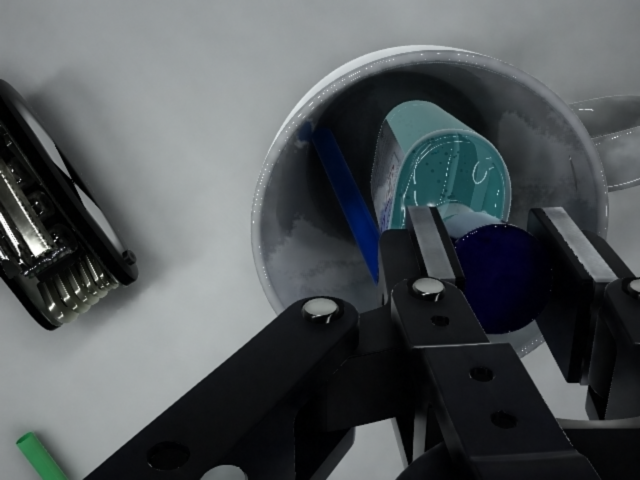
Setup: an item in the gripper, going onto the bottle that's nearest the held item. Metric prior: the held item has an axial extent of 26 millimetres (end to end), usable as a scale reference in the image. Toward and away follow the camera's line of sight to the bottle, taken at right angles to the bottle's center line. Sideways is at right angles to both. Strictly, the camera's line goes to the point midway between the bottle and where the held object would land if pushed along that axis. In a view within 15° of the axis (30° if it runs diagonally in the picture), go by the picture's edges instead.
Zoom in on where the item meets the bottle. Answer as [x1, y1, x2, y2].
[340, 130, 560, 350]
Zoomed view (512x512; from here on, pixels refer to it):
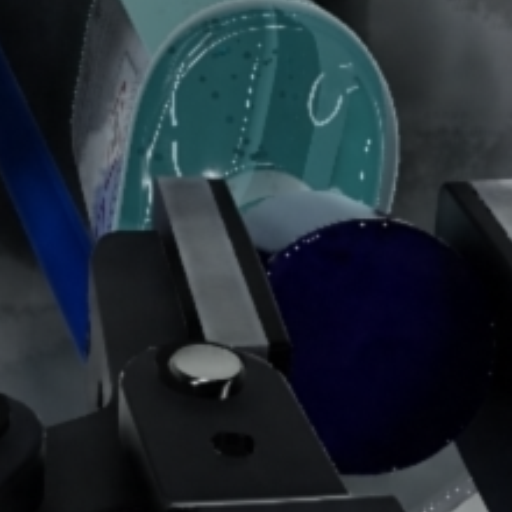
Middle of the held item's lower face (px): [305, 299]
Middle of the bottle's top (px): [264, 238]
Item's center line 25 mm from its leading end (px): [363, 347]
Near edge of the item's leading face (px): [249, 206]
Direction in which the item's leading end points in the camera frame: [0.00, -0.14, 0.99]

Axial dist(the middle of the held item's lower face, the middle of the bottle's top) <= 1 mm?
No
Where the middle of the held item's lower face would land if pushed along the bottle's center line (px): [276, 250]
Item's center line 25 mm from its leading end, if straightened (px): [358, 389]

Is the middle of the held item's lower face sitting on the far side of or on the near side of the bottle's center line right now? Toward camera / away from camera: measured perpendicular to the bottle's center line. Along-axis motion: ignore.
Far side

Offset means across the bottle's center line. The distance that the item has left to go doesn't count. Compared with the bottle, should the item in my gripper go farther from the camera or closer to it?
It should go closer to the camera.

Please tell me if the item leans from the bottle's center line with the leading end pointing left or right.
Left

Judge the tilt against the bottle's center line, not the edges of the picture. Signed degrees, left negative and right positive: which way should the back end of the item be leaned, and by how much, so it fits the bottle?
-5°

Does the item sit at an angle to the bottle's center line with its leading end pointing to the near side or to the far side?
Far side
